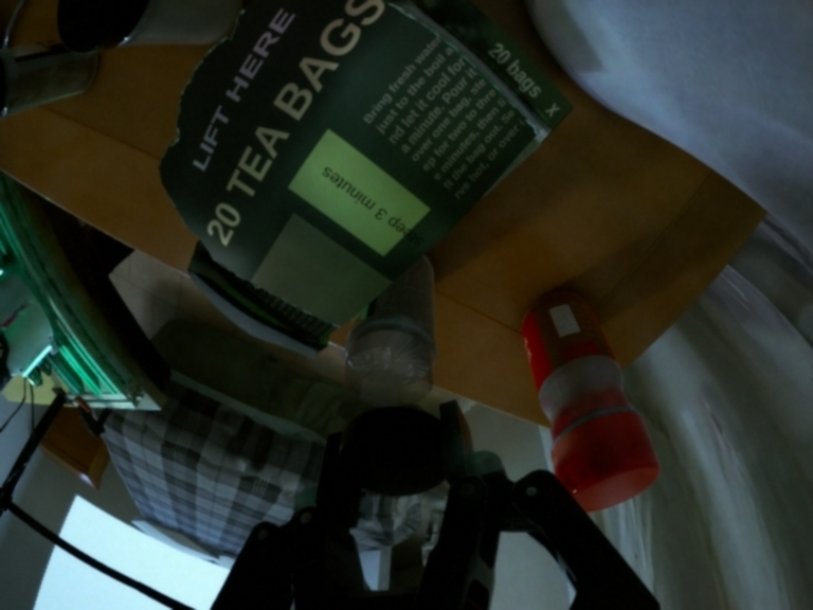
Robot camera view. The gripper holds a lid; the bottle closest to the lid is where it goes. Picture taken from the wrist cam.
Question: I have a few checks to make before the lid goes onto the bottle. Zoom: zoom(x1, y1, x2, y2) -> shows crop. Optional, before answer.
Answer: zoom(260, 250, 530, 520)
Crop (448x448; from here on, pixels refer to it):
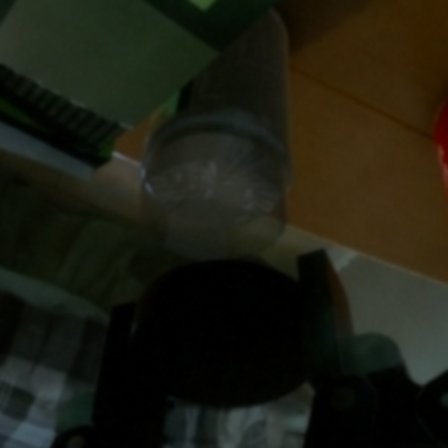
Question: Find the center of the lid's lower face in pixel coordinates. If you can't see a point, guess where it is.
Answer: x=226, y=322
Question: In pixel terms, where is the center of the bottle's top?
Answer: x=215, y=184
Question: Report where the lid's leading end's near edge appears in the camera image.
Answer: x=232, y=258
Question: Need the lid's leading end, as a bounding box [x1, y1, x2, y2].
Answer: [135, 259, 317, 372]
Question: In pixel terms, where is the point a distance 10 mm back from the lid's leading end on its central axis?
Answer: x=225, y=354
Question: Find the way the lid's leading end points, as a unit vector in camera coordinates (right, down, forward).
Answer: [0.00, -0.47, 0.88]
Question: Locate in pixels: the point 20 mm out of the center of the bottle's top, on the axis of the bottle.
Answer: x=209, y=240
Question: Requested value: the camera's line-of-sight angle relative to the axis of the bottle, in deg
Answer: 46°
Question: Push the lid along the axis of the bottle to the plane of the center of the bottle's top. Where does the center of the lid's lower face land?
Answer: x=233, y=212
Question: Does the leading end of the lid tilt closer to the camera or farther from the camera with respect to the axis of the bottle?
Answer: Farther
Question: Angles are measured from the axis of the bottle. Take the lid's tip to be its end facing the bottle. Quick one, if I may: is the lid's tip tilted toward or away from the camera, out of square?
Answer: Away
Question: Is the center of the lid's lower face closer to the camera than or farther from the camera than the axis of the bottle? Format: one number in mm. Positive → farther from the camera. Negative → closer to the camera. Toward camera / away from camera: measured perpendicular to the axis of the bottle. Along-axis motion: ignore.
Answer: 11.3
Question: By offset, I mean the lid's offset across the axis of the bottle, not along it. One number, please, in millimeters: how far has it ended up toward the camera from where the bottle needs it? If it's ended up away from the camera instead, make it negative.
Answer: -11.3 mm
